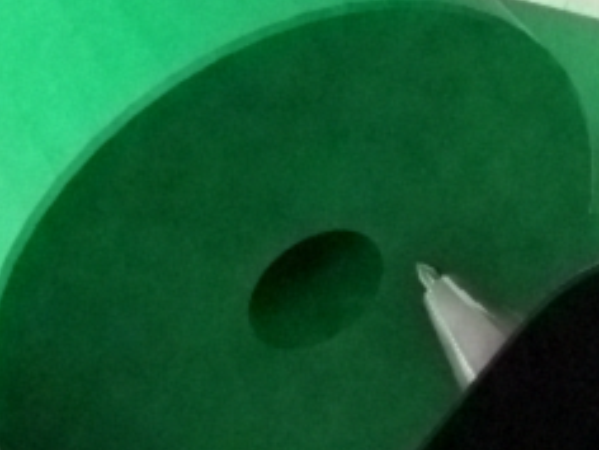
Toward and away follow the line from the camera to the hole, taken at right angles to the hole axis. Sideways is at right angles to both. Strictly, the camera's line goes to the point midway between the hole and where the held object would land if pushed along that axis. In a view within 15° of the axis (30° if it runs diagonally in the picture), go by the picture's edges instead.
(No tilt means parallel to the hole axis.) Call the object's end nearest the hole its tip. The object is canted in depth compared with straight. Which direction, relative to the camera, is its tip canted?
Toward the camera
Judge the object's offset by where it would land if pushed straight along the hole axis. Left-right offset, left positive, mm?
-7.9 mm
